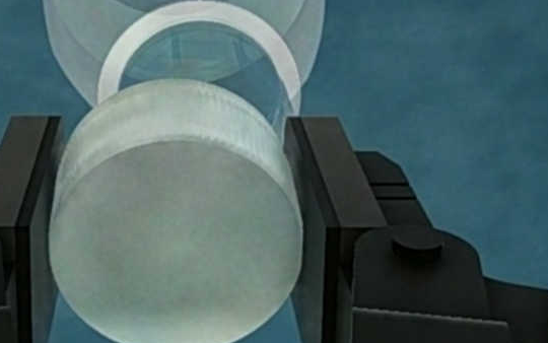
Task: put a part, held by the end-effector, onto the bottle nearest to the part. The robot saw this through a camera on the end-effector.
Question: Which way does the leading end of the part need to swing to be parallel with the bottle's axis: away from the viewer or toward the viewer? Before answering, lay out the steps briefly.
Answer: If it were straight, the part would be seen about 25° from end-on
It's seen about 31° from end-on
Its rear end leans 31 - 25 = 6° away from the viewer, so its leading end points toward the viewer
=> Away

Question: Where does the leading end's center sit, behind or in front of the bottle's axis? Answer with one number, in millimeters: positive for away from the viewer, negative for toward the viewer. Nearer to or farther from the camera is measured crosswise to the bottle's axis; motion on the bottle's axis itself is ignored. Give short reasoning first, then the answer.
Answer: Leading end at [173, 180], bottle at [205, 142]
Gap along the axis ≈ 6.1 mm
Pushed straight on, it lands at [172, 162]
Its miss has a component of 16.6 px away from the viewer
Scale that way ≈ 6.68 px/mm
Offset = 16.6 / 6.68 = 2.5 mm
=> 2.5

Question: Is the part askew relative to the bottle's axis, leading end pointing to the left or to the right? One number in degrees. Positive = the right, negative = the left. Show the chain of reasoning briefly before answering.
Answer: Leading end at [173, 180]
10 mm back along its center line: [175, 222]
If it were straight, that would be at [175, 214]
The difference has a component of 1.5 px to the left
At about 7.95 px/mm, that's 1.5 / 7.95 = 0.2 mm
Its rear end leans asin(0.2 / 10) = 1° that way, so its leading end points to the right
=> 1
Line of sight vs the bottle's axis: 23 degrees
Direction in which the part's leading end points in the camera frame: [-0.01, -0.35, 0.94]
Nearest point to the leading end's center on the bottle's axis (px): [207, 160]
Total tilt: 6 degrees
